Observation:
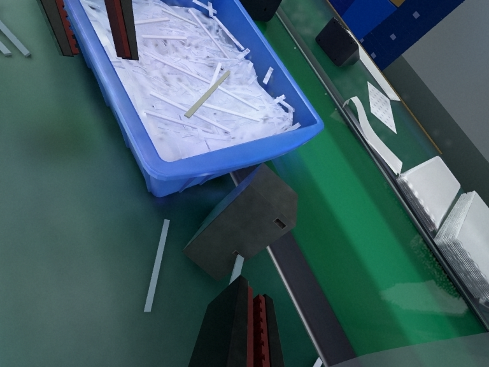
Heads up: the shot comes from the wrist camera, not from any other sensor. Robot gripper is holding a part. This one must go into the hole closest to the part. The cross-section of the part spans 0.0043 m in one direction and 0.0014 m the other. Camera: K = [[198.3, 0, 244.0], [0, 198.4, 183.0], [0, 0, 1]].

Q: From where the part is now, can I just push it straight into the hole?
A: Not yet. Tilt the part's rear end 5.2 degrees left, pivoting on its leading end. Shift the part 1.7 mm left. Then slide it straight in.
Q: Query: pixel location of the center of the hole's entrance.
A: [238, 255]
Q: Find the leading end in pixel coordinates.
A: [240, 256]
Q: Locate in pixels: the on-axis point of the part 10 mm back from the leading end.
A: [237, 270]
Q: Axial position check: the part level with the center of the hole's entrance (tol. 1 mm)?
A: Yes
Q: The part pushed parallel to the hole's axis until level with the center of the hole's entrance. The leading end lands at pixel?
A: [240, 256]
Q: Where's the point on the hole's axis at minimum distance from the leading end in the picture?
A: [238, 255]
